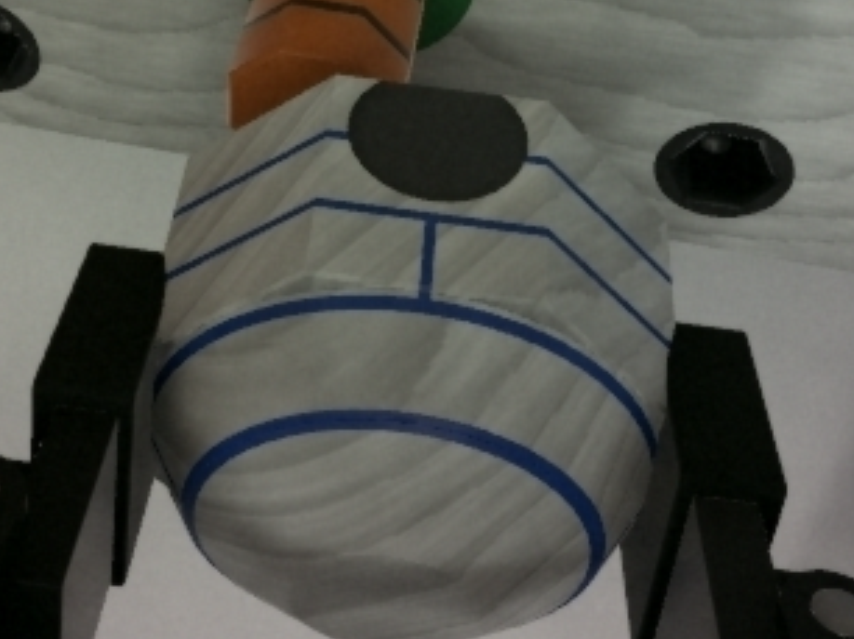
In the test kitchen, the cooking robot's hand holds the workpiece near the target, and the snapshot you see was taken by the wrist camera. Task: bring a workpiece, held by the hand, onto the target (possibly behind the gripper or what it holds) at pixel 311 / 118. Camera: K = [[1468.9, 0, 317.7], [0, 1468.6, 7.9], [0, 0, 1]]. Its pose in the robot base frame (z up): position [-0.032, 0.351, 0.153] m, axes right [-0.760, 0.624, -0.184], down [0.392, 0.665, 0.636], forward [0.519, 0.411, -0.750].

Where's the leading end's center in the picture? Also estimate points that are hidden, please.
[415, 249]

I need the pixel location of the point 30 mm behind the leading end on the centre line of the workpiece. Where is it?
[384, 594]

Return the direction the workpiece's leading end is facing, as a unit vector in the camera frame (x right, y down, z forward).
[0.12, -0.65, 0.75]

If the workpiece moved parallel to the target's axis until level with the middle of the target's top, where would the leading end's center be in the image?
[429, 168]

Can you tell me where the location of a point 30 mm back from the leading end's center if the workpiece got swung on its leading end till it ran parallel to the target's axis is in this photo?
[355, 587]

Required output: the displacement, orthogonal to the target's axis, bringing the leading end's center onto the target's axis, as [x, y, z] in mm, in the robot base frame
[5.4, -9.9, 0.0]

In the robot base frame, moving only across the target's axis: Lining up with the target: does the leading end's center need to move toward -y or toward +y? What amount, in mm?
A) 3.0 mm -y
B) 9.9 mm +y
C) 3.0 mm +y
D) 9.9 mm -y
D

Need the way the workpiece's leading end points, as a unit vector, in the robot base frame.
[0.04, -0.05, -1.00]

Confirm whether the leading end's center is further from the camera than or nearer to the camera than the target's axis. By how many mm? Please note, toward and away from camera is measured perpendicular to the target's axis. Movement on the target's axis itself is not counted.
further, 2.8 mm

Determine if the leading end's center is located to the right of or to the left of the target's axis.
right

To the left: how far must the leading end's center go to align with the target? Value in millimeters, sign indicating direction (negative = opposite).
10.9

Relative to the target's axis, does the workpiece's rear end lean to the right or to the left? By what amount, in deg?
right, 4°

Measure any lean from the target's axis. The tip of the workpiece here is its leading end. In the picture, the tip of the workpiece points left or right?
left

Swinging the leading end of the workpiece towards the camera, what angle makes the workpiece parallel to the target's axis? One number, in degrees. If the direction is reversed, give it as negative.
0
